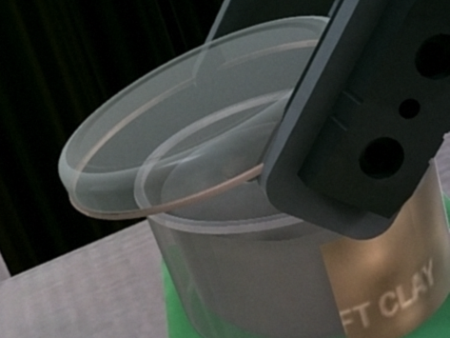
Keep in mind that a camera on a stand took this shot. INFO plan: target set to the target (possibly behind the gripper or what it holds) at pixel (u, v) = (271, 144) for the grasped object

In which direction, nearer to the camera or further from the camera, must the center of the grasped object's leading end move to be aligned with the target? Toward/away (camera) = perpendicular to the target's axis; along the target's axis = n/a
Further

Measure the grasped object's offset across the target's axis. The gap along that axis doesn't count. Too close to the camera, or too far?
Too close.

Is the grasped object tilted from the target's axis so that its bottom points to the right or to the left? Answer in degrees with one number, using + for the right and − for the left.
+8.2

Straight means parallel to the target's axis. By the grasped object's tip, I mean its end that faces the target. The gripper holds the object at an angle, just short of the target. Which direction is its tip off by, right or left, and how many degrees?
Right, 8.2 degrees

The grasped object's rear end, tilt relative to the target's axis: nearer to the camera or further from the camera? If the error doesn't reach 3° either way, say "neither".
neither
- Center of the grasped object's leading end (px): (210, 124)
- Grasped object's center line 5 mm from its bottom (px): (199, 103)
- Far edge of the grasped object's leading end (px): (200, 78)
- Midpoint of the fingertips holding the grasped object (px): (267, 136)
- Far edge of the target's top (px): (251, 96)
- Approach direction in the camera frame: [0.35, 0.88, 0.31]
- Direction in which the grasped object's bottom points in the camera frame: [0.47, 0.84, 0.26]
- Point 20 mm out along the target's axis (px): (243, 53)
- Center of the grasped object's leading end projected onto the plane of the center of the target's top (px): (222, 161)
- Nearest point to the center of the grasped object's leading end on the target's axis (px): (259, 106)
